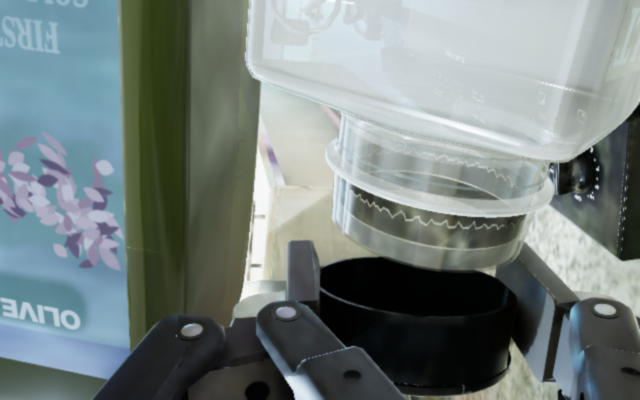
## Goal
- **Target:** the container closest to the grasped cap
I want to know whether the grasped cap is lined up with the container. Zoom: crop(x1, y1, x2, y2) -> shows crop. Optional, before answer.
crop(280, 40, 640, 400)
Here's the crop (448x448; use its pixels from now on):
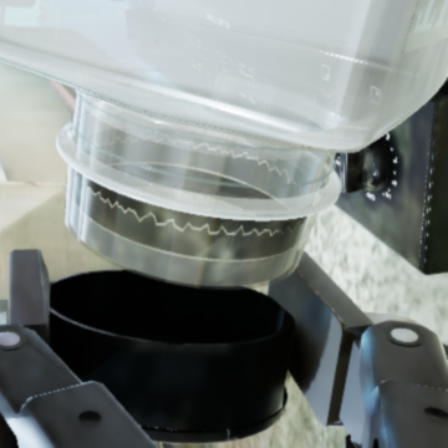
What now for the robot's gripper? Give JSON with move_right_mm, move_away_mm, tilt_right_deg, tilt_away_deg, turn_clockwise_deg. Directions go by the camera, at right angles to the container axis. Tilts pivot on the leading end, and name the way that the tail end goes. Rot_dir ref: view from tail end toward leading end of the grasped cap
{"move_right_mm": 0.6, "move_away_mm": 0.6, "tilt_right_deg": -6, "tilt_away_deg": 12, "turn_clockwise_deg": 0}
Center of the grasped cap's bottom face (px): (163, 301)
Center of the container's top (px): (179, 231)
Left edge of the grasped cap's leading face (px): (39, 287)
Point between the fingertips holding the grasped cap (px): (153, 283)
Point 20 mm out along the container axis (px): (163, 313)
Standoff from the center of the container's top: 16.7 mm
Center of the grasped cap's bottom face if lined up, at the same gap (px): (166, 300)
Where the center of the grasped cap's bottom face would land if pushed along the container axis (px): (176, 231)
